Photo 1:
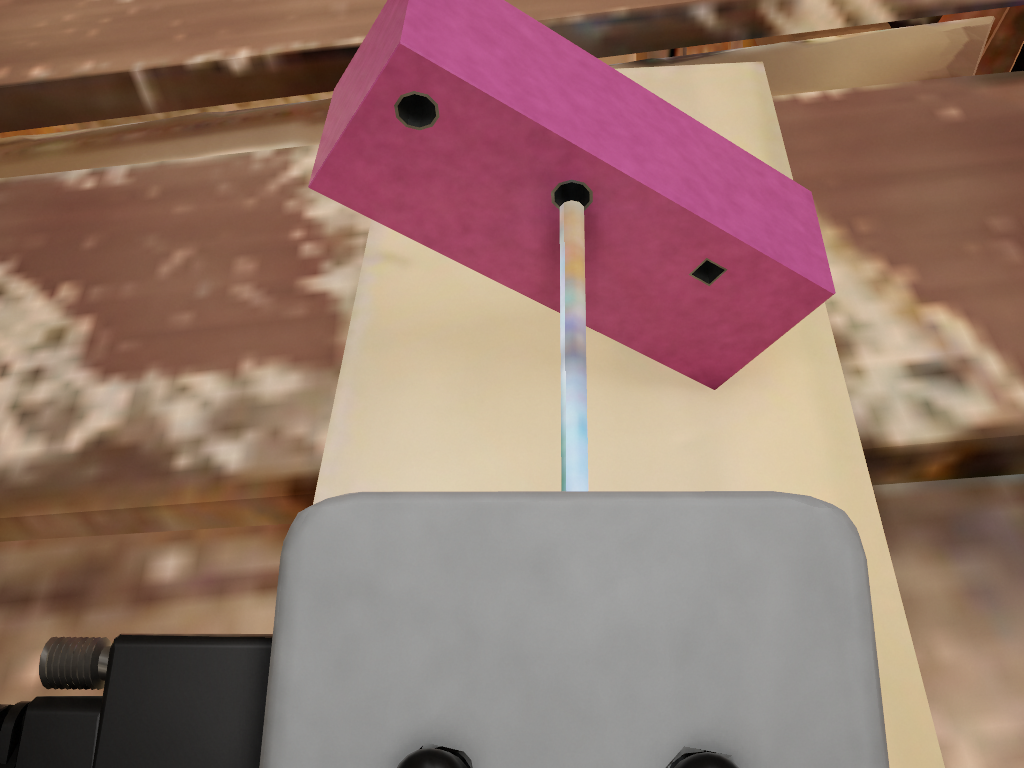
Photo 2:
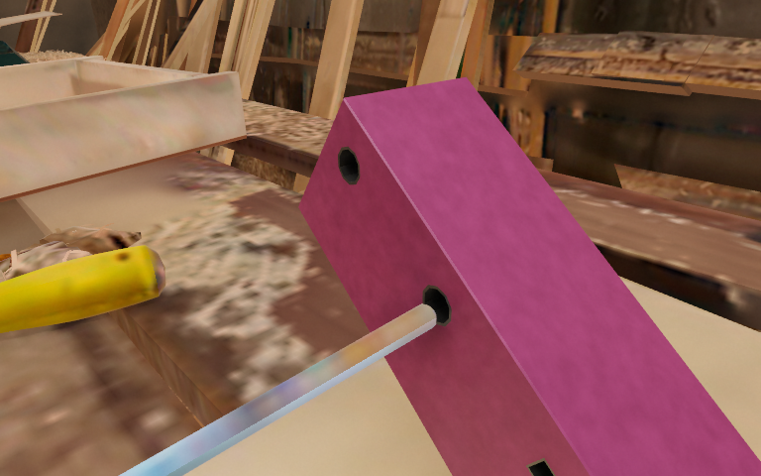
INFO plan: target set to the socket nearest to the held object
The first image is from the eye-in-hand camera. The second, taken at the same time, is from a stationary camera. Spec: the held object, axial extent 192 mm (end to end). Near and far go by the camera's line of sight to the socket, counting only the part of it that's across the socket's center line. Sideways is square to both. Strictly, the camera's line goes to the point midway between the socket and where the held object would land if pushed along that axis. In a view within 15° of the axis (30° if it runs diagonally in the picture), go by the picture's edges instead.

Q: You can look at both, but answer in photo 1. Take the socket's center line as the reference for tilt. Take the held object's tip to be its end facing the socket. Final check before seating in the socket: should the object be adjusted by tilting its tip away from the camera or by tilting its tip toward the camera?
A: It should be adjusted by tilting its tip 6° away from the camera.
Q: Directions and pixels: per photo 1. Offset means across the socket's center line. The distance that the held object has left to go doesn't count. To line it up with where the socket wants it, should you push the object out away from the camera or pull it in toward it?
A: Pull in
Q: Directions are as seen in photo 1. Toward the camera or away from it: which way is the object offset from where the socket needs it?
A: Away
